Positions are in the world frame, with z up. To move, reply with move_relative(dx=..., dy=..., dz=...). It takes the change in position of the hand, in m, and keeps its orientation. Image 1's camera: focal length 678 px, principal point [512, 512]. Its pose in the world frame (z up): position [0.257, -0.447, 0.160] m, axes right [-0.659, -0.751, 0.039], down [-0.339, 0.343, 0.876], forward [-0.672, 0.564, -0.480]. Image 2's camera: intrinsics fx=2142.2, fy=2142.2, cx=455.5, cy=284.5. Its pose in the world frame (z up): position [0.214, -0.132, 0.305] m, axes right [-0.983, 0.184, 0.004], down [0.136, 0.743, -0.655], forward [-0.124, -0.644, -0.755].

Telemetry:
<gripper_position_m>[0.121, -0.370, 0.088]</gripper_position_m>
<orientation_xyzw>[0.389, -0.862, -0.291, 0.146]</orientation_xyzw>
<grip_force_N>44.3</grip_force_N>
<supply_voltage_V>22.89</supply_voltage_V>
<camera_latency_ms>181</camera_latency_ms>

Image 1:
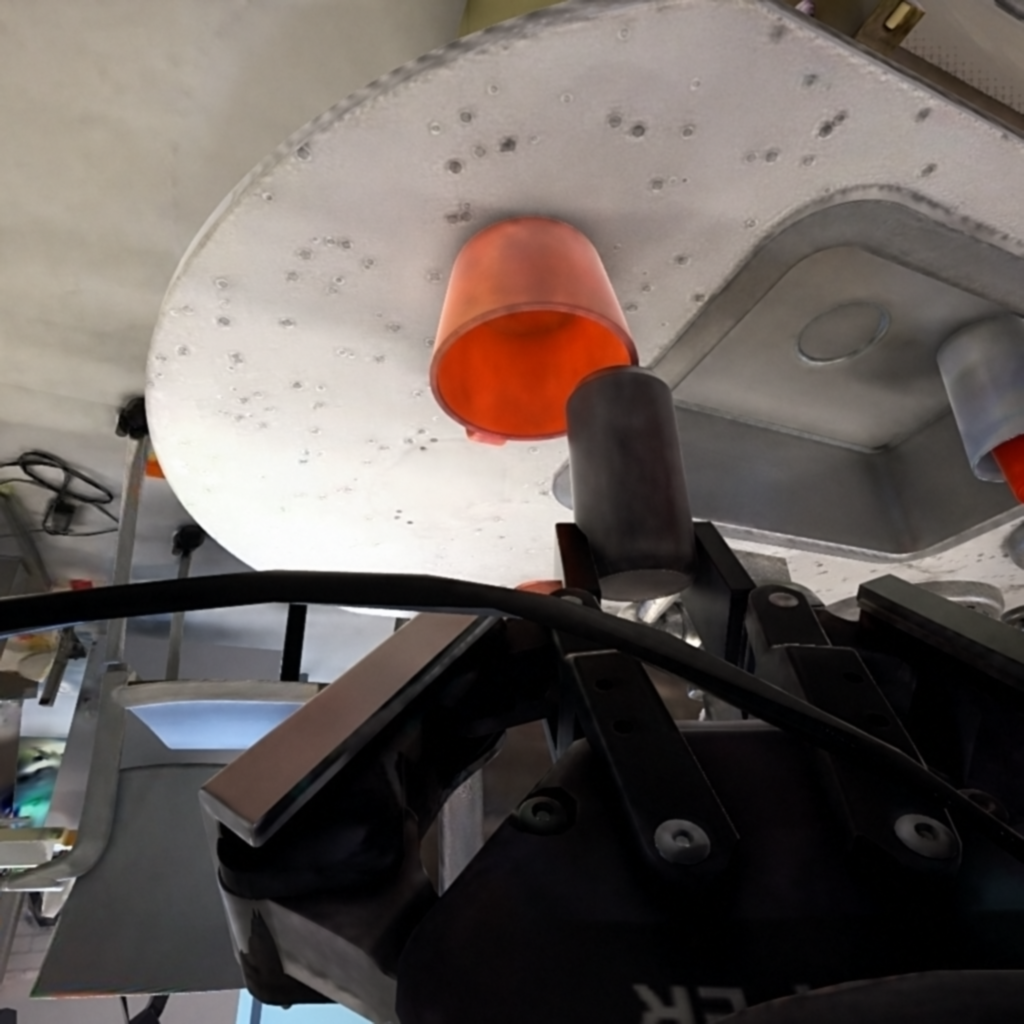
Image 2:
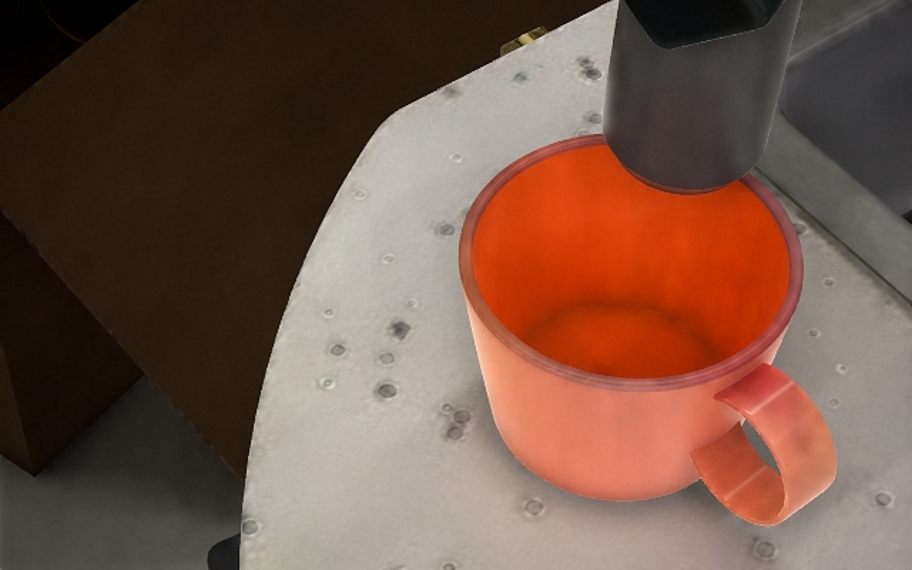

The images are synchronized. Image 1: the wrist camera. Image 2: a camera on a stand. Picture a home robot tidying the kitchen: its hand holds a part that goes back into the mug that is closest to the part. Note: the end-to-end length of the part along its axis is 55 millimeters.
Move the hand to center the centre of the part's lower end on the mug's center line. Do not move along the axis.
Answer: move_relative(dx=0.013, dy=0.018, dz=0.000)
